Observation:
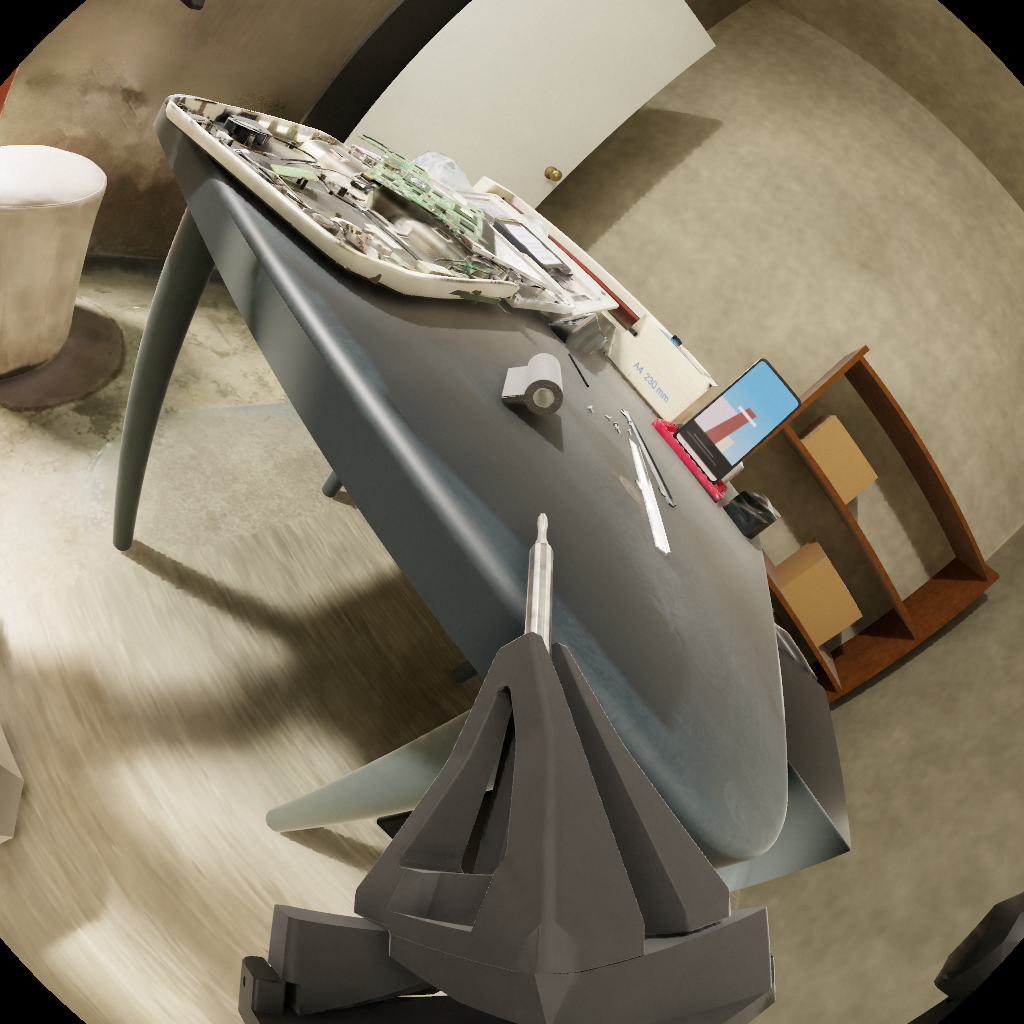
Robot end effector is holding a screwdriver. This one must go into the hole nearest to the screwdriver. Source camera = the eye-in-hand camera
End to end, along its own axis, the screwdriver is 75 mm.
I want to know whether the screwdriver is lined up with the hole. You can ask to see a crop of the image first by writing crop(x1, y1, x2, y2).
crop(430, 350, 680, 600)
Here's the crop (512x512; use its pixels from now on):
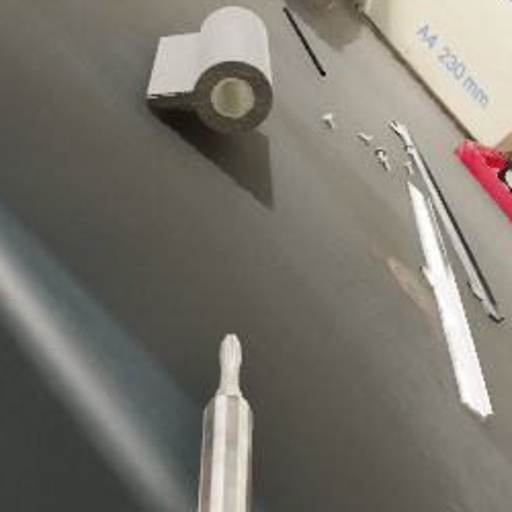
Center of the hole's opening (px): (232, 98)
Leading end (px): (231, 336)
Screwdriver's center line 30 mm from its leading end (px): (225, 498)
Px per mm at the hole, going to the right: 4.3
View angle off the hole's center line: 21°
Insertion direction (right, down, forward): [0.07, -0.57, 0.82]
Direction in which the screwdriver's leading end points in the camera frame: [0.07, -0.74, 0.67]
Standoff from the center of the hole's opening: 87.2 mm
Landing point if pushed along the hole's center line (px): (233, 123)
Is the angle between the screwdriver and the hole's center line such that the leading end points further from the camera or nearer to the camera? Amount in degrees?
Nearer, 12°
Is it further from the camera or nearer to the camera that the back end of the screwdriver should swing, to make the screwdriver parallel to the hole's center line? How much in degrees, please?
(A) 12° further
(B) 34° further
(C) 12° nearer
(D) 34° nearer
C
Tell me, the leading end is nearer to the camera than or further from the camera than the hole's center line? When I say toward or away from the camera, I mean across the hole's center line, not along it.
Further
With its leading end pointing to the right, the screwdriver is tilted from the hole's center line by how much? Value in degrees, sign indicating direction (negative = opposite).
1
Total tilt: 12°
